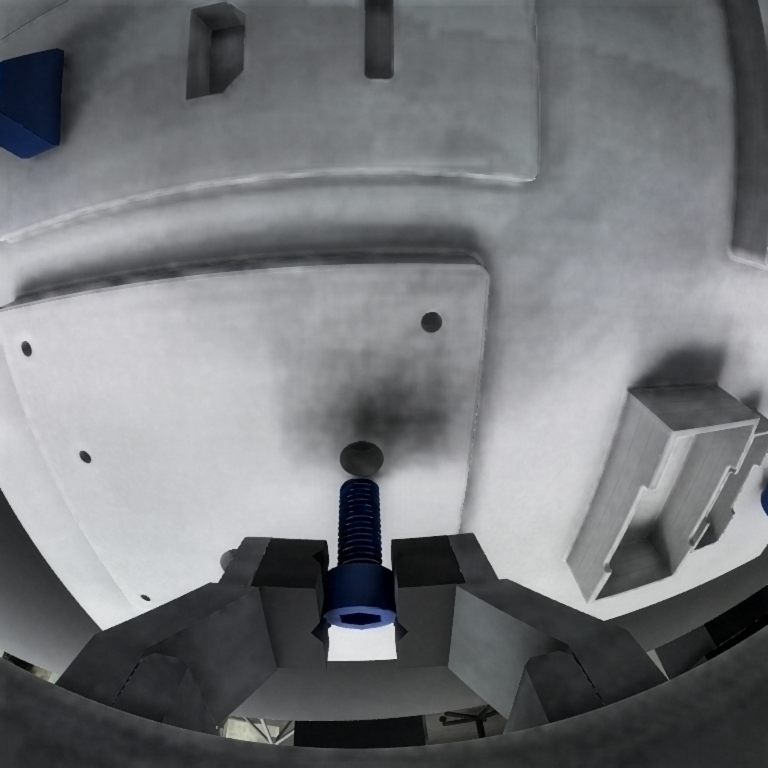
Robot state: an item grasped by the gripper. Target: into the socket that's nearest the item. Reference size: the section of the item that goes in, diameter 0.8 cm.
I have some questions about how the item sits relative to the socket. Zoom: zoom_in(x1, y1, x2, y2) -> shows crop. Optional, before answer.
zoom_in(260, 420, 480, 640)
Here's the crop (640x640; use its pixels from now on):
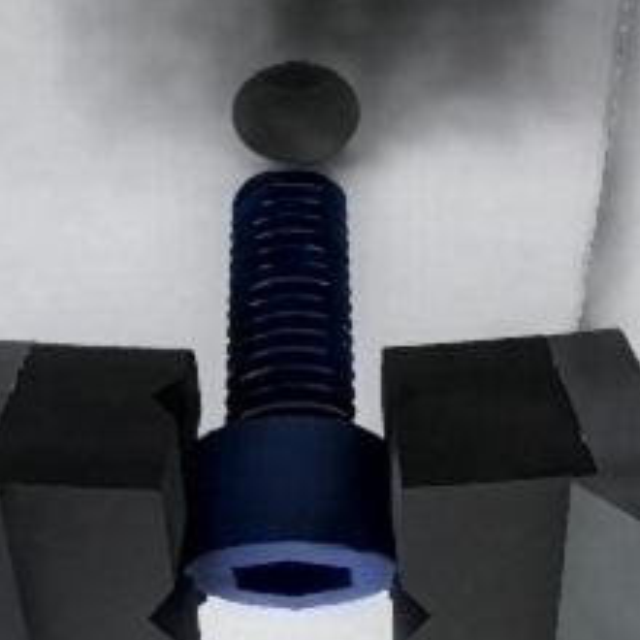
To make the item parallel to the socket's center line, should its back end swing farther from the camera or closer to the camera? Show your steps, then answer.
If it were straight, the item would be seen about 41° from end-on
It's seen about 53° from end-on
Its back end leans 53 - 41 = 12° farther from the camera, so its leading end points closer to the camera
Answer: Closer
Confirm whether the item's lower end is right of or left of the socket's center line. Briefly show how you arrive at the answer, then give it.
Leading end at (289, 199), socket at (296, 115)
Gap along the axis ≈ 3.6 mm
Pushed straight in, it lands at (288, 166)
Its miss has a component of 8.3 px left
Scale that way ≈ 13.84 px/mm
Offset = 8.3 / 13.84 = 0.6 mm
Answer: Left
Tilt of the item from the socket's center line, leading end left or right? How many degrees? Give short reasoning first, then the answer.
Leading end at (289, 199)
20 mm back along its center line: (291, 455)
If it were straight, that would be at (294, 421)
The difference has a component of 4.8 px left
At about 16.98 px/mm, that's 4.8 / 16.98 = 0.3 mm
Its back end leans asin(0.3 / 20) = 1° that way, so its leading end points right
Answer: Right, 1°
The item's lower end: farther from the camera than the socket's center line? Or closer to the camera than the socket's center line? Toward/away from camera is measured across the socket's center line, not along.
Farther
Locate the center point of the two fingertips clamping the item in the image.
(293, 425)
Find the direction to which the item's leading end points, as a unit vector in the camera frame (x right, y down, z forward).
[-0.04, -0.61, 0.79]
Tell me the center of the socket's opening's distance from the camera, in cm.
8.2 cm
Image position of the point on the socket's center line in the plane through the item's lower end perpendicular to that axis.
(297, 146)
